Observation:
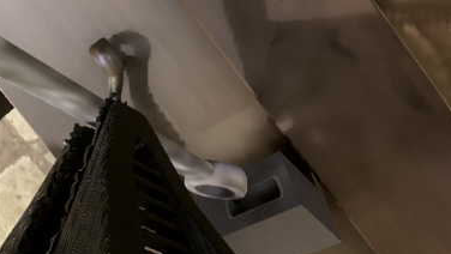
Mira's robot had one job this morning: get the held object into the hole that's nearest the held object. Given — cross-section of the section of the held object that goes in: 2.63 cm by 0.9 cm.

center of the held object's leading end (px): [232, 189]
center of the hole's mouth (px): [252, 197]
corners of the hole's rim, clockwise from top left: [226, 198], [274, 176], [282, 196], [230, 218]
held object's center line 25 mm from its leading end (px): [199, 171]
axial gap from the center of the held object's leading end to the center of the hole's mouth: 15.5 mm
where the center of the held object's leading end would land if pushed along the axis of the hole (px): [250, 204]
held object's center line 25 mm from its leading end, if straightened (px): [200, 163]
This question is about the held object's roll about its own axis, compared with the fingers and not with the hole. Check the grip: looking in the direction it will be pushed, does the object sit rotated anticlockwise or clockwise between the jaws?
It sits rotated clockwise between the jaws.
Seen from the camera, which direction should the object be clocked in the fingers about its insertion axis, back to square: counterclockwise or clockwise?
counterclockwise
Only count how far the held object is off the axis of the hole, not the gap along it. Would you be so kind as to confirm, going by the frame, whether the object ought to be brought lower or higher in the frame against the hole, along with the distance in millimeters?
Higher, 3.3 mm
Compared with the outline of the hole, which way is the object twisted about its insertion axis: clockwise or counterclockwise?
It's twisted clockwise.
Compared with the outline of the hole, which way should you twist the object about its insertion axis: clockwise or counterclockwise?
Twist it counterclockwise.
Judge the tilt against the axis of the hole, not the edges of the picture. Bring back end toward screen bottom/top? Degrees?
Toward screen top, 6°
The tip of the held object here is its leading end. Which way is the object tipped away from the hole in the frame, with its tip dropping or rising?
rising
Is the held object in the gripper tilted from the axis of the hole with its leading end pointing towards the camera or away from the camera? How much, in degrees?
3 deg away
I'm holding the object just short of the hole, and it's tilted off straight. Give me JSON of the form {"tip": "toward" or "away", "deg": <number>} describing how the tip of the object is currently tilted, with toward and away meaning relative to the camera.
{"tip": "away", "deg": 3}
